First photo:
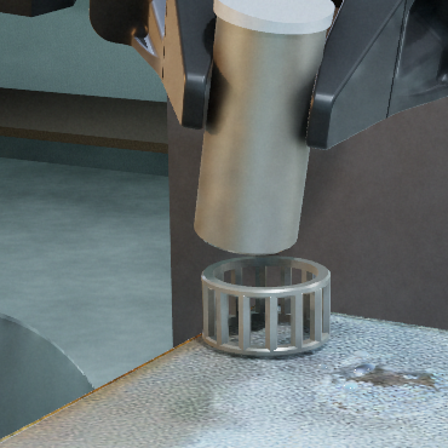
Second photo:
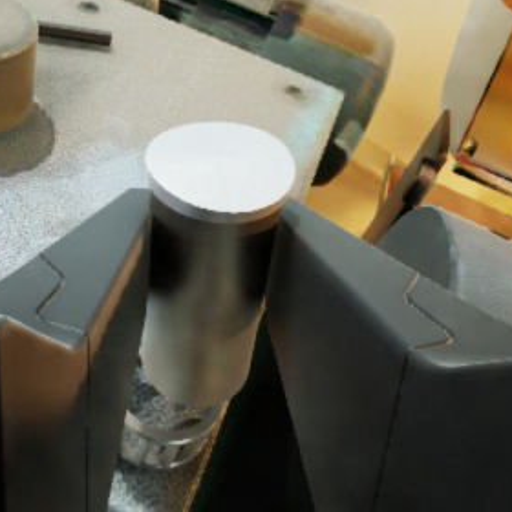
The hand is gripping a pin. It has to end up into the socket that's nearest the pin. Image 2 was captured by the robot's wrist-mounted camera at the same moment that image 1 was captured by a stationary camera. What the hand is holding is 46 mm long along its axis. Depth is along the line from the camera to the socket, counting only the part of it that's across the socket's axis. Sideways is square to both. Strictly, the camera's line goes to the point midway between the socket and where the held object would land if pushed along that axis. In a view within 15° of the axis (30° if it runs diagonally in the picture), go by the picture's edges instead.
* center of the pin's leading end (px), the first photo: x=245, y=234
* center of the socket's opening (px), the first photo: x=265, y=272
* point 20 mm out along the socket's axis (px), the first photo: x=265, y=170
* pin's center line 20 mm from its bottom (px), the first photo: x=257, y=135
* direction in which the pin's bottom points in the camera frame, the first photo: [-0.11, 0.89, 0.44]
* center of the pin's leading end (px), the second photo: x=195, y=359
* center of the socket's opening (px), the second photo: x=166, y=375
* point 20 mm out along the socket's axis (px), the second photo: x=189, y=320
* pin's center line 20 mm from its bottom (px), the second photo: x=204, y=283
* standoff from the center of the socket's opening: 7.5 mm
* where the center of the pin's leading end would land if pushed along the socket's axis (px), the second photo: x=186, y=377
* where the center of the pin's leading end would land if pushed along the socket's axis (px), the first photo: x=245, y=271
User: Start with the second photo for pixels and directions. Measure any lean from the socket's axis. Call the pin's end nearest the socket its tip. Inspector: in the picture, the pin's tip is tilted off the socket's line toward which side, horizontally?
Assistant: Right
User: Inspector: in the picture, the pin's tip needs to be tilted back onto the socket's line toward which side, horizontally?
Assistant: Left
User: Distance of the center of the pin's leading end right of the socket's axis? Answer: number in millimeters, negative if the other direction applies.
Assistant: +3.6
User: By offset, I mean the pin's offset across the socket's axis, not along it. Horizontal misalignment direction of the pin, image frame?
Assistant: right
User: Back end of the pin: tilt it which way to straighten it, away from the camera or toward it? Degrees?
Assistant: Toward the camera, 5°
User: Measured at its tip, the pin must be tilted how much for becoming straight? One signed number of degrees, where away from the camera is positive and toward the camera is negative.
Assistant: +5°
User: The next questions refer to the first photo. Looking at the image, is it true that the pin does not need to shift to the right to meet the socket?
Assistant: No
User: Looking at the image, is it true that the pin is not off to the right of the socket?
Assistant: Yes
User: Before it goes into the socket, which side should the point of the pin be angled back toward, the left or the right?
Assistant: It should be angled back toward the right.
